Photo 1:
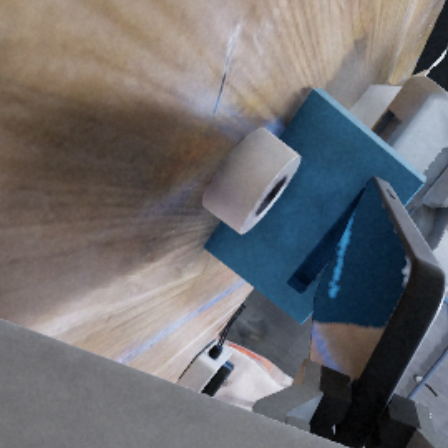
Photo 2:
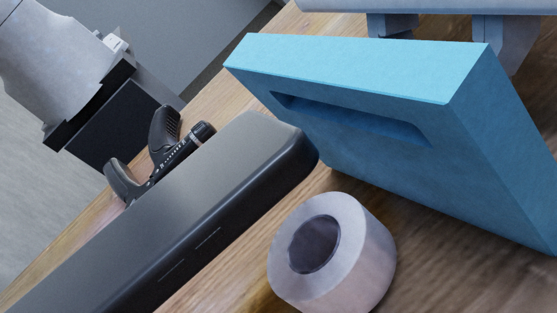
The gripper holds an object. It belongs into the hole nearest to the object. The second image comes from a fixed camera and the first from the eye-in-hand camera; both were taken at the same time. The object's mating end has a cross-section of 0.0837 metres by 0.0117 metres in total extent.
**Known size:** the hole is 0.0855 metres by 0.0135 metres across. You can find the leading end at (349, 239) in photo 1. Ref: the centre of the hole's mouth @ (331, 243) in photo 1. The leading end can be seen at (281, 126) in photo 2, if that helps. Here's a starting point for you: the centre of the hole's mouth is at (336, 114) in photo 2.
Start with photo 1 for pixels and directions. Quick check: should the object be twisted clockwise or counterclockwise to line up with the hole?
clockwise
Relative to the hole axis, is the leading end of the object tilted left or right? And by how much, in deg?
left, 13°
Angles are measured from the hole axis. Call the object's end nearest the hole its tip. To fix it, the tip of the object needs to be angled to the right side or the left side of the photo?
It needs to be angled to the right side.
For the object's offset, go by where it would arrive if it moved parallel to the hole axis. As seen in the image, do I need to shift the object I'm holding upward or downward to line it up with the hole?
downward
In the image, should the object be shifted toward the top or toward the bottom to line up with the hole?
Toward the bottom
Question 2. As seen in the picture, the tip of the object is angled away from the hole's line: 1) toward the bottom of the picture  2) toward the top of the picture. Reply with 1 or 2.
1
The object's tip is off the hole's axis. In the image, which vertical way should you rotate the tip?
Up
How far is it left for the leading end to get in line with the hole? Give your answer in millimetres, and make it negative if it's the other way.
14.6
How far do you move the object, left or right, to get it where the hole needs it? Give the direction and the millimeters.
14.6 mm left
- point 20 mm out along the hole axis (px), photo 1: (324, 253)
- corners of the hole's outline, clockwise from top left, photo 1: (364, 185), (381, 200), (301, 295), (286, 282)
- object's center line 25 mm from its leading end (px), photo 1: (351, 252)
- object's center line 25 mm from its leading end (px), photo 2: (231, 169)
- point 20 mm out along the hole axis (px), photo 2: (305, 157)
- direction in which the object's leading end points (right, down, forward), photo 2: [0.75, -0.65, 0.10]
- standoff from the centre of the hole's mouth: 14.0 mm
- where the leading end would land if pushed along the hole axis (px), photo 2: (302, 97)
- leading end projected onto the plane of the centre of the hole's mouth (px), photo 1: (354, 233)
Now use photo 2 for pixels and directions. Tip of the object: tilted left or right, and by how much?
Right by 13°
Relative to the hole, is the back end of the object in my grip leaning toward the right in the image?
No
